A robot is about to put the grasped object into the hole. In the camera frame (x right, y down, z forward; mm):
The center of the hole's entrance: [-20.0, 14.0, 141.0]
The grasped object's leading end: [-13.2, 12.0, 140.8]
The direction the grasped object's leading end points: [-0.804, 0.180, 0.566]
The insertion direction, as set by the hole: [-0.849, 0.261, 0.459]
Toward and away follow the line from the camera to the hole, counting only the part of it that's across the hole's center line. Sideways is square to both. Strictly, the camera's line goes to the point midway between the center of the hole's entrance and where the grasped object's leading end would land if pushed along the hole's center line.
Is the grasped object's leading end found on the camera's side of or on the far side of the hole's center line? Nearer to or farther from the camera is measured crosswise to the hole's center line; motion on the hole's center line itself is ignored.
far side

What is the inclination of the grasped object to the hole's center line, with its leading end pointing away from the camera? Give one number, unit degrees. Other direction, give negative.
7

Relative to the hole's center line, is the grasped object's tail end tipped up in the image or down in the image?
down
